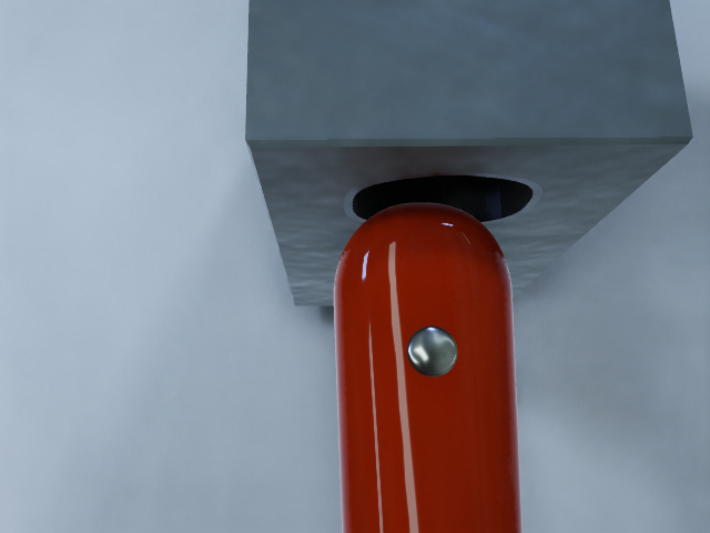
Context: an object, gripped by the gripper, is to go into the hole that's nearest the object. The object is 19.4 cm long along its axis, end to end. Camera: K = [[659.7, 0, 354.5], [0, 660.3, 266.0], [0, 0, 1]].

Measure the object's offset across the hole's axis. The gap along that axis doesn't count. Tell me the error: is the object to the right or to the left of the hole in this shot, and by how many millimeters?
To the left, 2.5 millimeters

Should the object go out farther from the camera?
Yes

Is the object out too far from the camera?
No

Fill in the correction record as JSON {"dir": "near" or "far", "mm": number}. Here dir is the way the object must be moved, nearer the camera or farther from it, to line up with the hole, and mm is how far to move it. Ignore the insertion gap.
{"dir": "far", "mm": 2.0}
